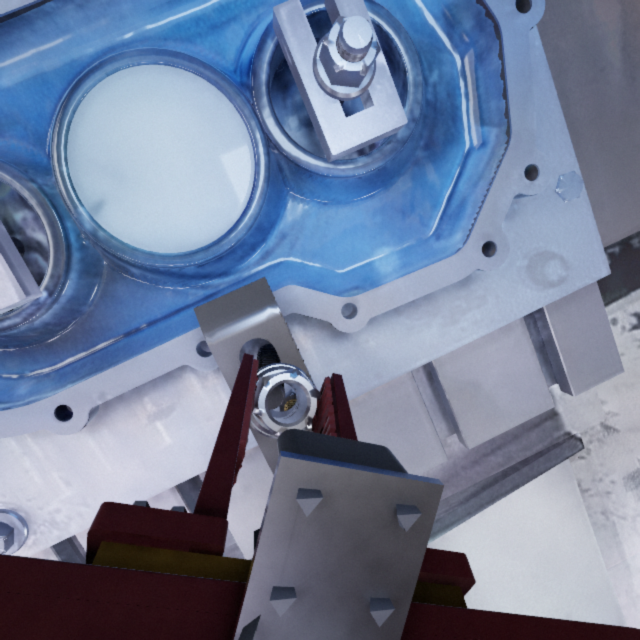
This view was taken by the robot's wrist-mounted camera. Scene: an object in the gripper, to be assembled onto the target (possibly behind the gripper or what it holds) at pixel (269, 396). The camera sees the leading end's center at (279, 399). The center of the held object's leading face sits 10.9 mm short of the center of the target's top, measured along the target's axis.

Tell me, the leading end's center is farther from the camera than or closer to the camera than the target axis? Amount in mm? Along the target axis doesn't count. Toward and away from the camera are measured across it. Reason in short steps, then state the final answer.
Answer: Leading end at (279, 399), target at (269, 396)
Gap along the axis ≈ 10.9 mm
Pushed straight on, it lands at (278, 391)
Its miss has a component of 4.1 px closer to the camera
Scale that way ≈ 2.09 px/mm
Offset = 4.1 / 2.09 = 2.0 mm
Final answer: Closer, 2.0 mm

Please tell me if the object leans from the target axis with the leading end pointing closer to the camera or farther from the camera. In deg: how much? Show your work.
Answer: Leading end at (279, 399)
20 mm back along its center line: (286, 402)
If it were straight, that would be at (280, 417)
The difference has a component of 13.6 px closer to the camera
At about 2.47 px/mm, that's 13.6 / 2.47 = 5.5 mm
Its back end leans asin(5.5 / 20) = 16° that way, so its leading end points farther from the camera
Final answer: Farther, 16 deg

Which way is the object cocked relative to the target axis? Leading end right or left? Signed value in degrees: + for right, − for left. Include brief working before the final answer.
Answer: Leading end at (279, 399)
20 mm back along its center line: (286, 402)
If it were straight, that would be at (280, 417)
The difference has a component of 6.0 px right
At about 2.6 px/mm, that's 6.0 / 2.6 = 2.3 mm
Its back end leans asin(2.3 / 20) = 7° that way, so its leading end points left
Final answer: -7

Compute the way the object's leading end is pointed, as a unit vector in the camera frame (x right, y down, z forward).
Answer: [-0.23, 0.14, 0.96]

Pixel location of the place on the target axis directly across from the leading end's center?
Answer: (269, 404)
